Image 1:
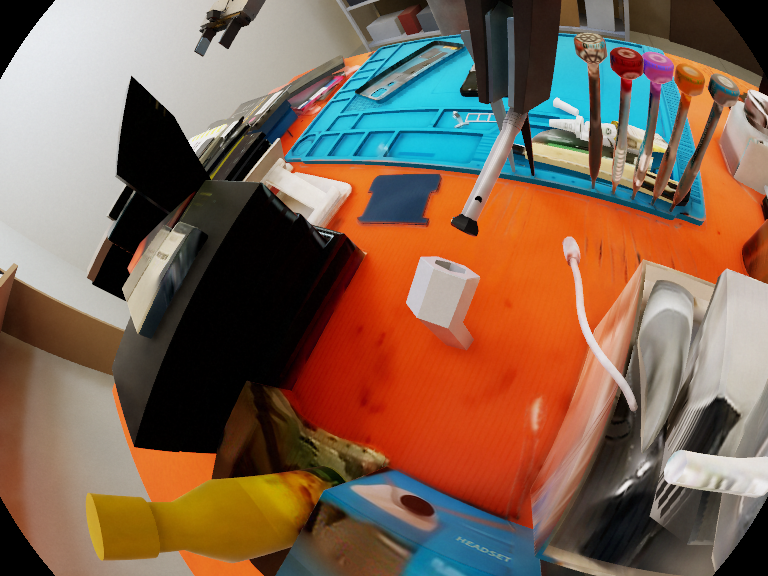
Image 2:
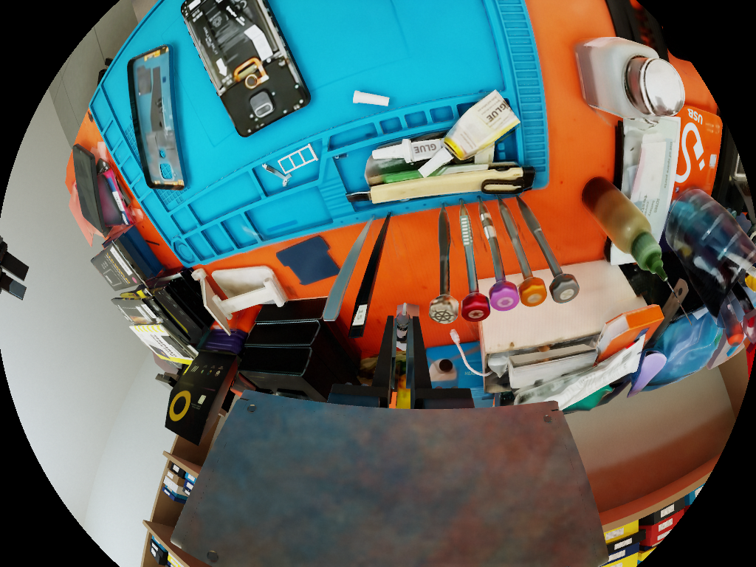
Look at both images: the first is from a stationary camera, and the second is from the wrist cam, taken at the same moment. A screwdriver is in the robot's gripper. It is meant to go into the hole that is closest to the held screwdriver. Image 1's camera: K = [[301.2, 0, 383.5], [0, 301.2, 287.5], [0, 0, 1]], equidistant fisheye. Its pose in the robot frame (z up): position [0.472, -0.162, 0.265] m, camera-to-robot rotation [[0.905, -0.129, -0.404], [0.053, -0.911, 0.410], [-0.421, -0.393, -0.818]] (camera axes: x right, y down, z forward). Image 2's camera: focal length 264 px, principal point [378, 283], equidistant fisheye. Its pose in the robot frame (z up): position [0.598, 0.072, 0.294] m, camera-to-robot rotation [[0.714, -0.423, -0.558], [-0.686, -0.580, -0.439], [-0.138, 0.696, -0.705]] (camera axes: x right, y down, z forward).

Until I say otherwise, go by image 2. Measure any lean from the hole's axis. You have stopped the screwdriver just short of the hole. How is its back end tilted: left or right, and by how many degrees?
Right, 7°
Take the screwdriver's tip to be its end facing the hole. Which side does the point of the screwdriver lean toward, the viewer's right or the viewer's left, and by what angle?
The viewer's left, 7°
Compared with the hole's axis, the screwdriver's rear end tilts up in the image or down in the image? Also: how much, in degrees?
up, 4°
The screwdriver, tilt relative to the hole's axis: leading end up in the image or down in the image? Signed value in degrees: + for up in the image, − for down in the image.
-4
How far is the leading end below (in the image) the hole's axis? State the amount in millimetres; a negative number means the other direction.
0
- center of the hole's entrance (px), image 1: [450, 266]
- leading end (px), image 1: [462, 230]
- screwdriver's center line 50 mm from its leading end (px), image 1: [507, 136]
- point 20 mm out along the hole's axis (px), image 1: [464, 227]
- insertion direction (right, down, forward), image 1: [-0.26, 0.90, 0.34]
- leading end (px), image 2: [401, 334]
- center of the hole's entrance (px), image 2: [403, 335]
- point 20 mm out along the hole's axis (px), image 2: [401, 334]
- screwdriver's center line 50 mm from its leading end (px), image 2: [402, 326]
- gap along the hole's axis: 18 mm
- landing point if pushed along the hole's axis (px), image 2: [403, 335]
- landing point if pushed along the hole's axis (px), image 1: [450, 266]
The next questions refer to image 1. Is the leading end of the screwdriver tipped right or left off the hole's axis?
left
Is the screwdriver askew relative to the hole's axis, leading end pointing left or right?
left
